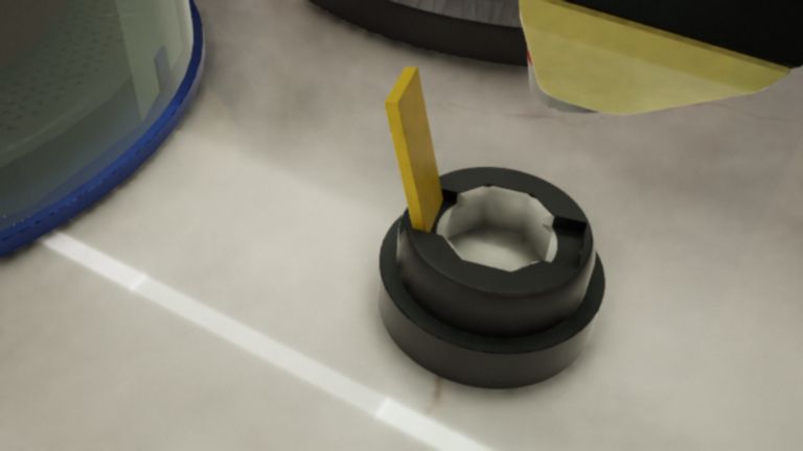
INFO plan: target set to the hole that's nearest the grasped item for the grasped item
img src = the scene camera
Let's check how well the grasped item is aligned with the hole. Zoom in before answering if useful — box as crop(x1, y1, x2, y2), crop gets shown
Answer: crop(340, 0, 760, 420)
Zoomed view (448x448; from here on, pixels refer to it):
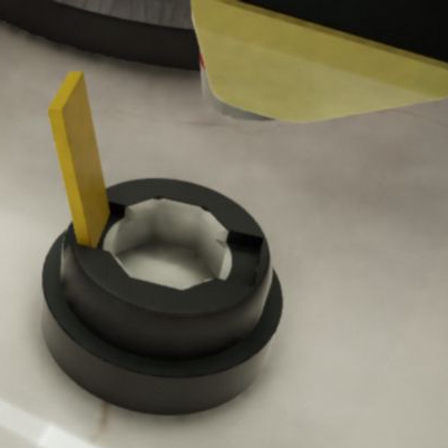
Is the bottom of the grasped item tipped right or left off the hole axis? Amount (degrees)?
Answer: Right, 13°
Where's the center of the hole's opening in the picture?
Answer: [178, 242]
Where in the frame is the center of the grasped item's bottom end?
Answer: [266, 87]
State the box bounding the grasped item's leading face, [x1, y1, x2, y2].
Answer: [202, 55, 332, 122]
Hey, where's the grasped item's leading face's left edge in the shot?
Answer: [203, 88]
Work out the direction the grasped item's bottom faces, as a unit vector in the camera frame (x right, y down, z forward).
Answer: [0.18, 0.75, 0.64]
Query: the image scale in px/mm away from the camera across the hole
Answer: 3.3
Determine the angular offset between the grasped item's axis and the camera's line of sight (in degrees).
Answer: 59°
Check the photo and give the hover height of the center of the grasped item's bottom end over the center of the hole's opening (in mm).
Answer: 38.6 mm
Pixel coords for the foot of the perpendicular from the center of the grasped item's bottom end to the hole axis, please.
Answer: [210, 81]
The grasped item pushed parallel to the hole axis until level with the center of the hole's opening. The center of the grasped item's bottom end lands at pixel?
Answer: [226, 247]
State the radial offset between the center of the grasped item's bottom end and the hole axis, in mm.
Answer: 9.8 mm
